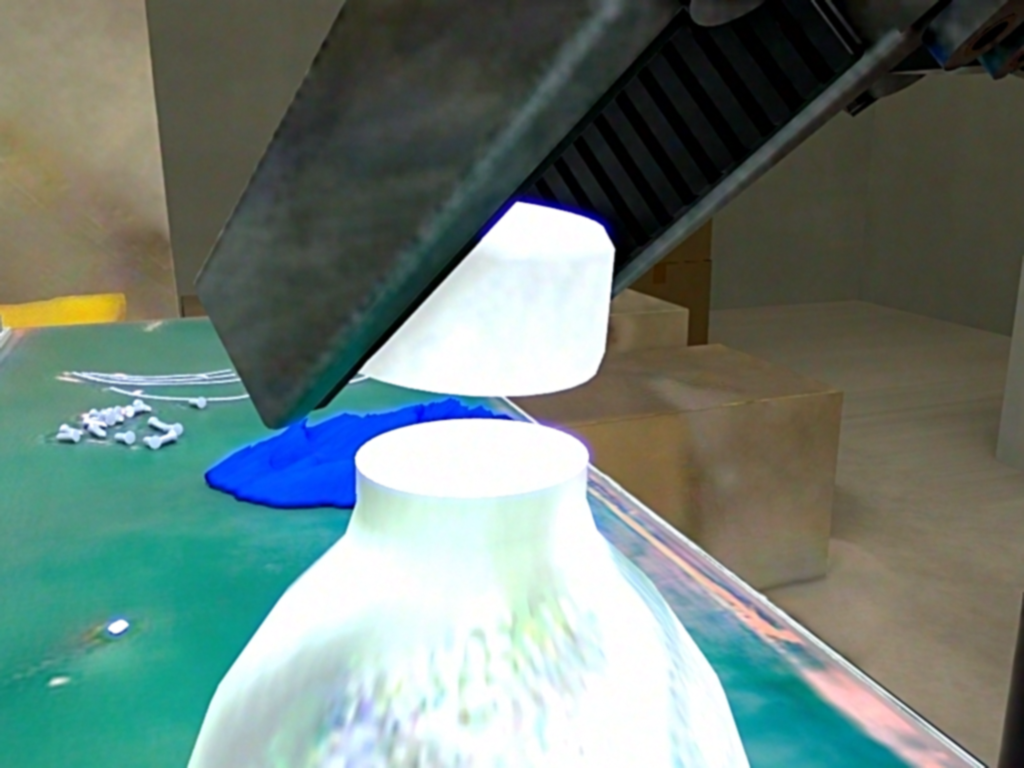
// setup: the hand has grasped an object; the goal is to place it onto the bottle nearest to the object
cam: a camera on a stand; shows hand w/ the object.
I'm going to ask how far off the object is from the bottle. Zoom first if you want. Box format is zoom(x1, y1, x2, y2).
zoom(160, 150, 650, 640)
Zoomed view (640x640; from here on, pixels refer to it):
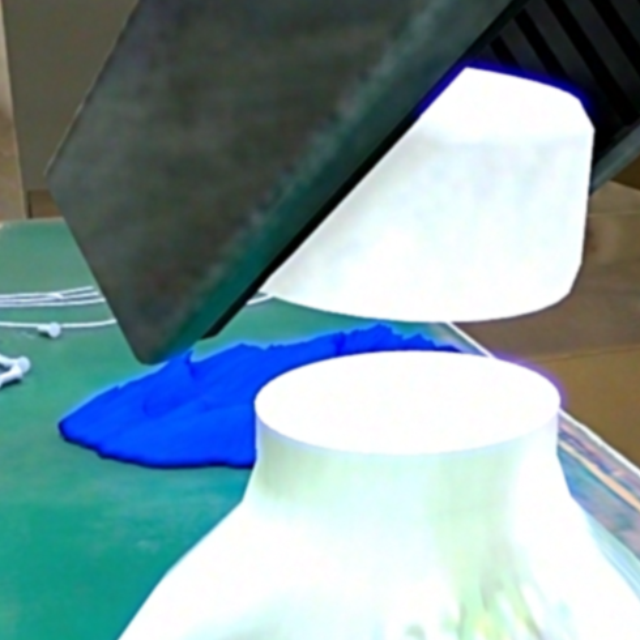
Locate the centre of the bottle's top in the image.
x=407, y=396
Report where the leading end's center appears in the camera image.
x=394, y=259
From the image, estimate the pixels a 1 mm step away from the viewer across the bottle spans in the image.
3.3
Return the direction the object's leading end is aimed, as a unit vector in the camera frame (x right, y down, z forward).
[-0.10, 0.94, 0.32]
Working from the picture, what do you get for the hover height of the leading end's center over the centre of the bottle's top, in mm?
13.7
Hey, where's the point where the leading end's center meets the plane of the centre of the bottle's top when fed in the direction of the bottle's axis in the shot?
x=396, y=392
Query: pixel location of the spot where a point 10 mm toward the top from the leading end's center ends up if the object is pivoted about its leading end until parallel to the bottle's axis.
x=392, y=157
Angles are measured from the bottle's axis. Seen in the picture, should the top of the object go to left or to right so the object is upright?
left
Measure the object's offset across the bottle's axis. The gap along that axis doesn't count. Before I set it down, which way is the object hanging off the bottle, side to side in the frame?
Left
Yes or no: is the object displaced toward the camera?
No
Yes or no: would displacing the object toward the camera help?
Yes
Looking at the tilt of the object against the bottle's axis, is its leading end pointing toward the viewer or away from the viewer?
away
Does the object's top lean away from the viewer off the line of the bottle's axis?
no
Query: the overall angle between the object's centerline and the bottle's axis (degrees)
7
